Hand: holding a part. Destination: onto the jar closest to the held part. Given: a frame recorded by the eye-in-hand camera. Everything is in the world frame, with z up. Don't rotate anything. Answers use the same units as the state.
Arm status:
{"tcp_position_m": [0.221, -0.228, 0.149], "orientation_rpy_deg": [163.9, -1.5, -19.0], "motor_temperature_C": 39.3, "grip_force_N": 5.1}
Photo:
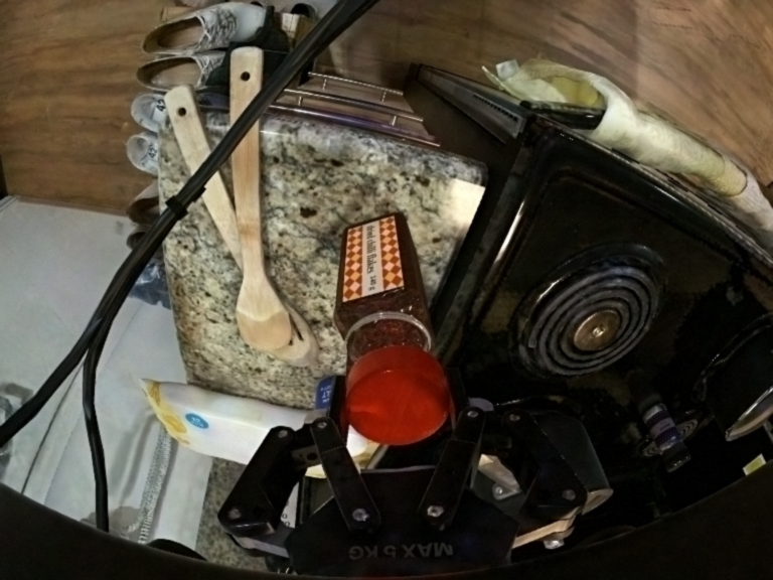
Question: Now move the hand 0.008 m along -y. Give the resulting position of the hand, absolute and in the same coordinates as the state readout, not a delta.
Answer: [0.221, -0.236, 0.149]
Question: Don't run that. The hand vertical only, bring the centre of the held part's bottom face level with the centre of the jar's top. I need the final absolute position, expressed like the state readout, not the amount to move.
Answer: [0.221, -0.228, 0.141]
